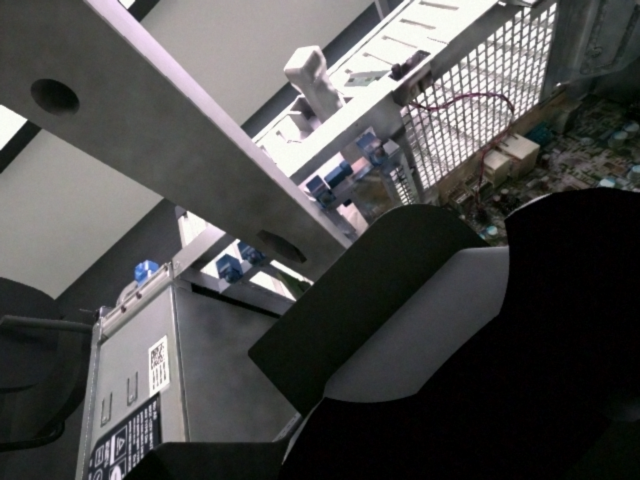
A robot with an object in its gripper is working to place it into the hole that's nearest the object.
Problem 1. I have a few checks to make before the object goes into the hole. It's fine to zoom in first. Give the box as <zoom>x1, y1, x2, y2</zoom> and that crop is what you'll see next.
<zoom>230, 210, 340, 320</zoom>
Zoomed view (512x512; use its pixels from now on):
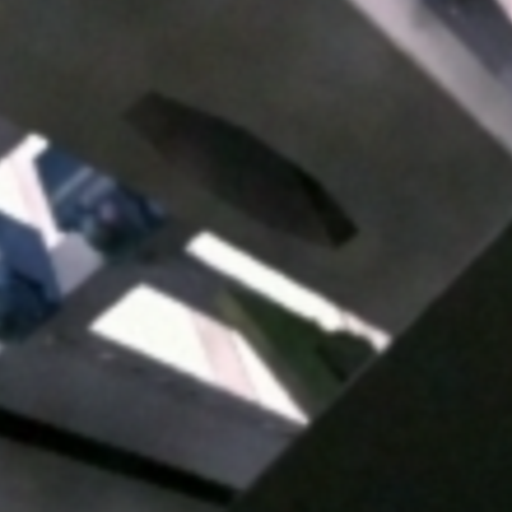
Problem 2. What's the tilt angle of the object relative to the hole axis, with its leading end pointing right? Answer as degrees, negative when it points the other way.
-12.5
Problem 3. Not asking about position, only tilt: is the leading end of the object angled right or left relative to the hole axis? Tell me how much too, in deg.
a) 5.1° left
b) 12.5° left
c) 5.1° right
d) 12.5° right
b
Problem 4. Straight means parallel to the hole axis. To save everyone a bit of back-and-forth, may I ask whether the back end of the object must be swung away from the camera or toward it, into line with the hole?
Toward
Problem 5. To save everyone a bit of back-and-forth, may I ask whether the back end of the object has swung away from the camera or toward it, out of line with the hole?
Away
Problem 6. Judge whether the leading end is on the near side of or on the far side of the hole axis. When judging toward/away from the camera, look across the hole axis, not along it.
Far side
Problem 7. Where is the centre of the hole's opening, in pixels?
(254, 179)
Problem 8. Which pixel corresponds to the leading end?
(298, 320)
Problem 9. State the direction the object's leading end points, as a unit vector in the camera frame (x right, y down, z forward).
[-0.62, -0.63, 0.46]
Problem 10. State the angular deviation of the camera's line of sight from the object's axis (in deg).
65.0
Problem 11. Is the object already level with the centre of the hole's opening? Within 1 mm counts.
No
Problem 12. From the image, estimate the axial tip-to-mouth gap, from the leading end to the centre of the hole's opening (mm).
10.0
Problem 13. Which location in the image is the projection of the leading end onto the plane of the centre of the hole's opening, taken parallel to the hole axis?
(262, 243)
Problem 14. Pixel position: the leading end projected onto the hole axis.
(292, 256)
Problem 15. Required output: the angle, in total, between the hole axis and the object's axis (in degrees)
14.6
